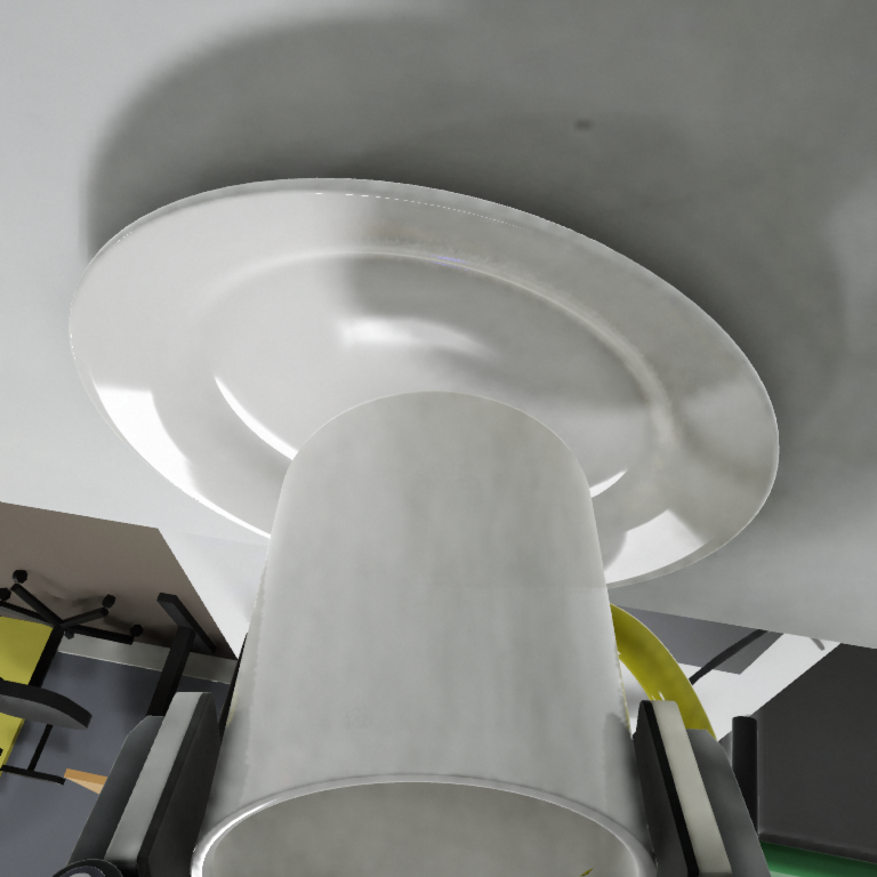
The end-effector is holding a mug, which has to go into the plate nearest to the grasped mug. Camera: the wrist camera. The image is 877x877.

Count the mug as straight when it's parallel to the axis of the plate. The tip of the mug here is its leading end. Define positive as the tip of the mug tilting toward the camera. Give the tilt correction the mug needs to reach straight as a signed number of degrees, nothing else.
20
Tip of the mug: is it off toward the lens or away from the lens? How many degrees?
Away from the lens, 20°
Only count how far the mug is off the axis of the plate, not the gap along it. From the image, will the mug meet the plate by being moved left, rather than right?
Yes
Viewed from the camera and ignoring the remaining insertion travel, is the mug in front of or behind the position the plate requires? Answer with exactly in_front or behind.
in_front
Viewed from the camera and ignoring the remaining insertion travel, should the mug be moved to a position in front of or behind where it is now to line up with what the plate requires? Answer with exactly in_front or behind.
behind
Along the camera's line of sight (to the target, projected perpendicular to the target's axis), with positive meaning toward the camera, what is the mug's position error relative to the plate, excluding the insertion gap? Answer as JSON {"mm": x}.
{"mm": 1.7}
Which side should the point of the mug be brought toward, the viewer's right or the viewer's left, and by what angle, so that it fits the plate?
The viewer's right, 7°
